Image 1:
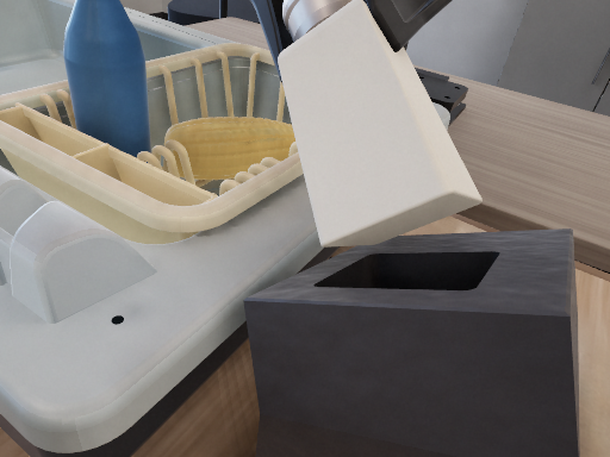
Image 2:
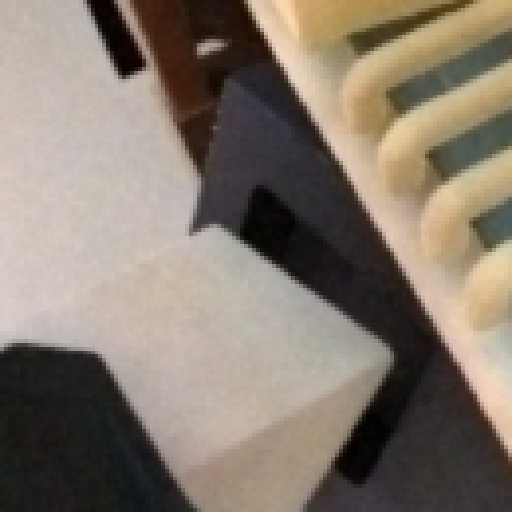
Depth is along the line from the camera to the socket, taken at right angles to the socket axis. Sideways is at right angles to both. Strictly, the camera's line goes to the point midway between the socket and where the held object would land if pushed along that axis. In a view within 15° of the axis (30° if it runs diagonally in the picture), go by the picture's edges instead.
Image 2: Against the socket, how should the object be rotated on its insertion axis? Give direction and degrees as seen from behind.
Clockwise 2°

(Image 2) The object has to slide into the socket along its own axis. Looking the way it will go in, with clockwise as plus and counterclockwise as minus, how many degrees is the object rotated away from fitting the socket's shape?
-2°

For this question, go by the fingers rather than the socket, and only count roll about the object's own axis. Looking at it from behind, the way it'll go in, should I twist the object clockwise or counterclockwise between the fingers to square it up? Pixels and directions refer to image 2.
clockwise

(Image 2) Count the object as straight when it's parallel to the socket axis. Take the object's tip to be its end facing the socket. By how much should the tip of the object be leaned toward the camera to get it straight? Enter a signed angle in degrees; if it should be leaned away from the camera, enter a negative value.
20°

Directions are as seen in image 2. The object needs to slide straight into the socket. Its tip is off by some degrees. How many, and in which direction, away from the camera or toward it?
20 degrees, away from the camera.
